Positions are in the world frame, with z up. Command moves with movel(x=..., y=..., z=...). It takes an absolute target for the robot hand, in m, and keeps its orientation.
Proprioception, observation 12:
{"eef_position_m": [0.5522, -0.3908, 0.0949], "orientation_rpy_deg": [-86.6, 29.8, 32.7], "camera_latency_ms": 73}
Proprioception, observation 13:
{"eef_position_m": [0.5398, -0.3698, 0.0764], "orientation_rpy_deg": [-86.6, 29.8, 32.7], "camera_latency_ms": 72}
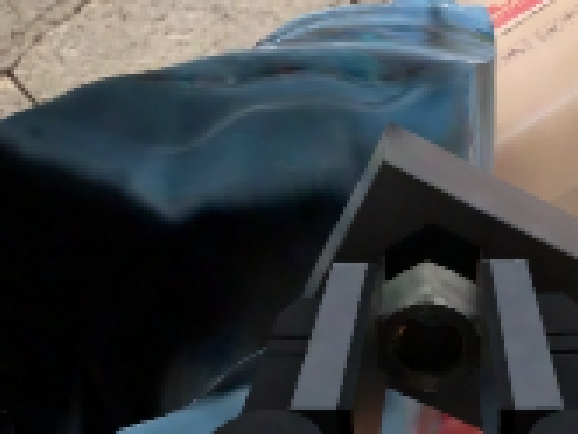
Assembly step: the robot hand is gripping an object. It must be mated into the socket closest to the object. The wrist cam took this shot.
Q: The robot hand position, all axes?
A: [0.5398, -0.3698, 0.0764]
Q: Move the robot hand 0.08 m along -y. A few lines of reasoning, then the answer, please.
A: Now at [0.5398, -0.3698, 0.0764]
Move by [0.0000, -0.0800, 0.0000]
x: 0.5398 + 0.0000 = 0.5398
y: -0.3698 - 0.0800 = -0.4498
z: 0.0764 + 0.0000 = 0.0764
Answer: movel(x=0.5398, y=-0.4498, z=0.0764)
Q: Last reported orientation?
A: [-86.6, 29.8, 32.7]
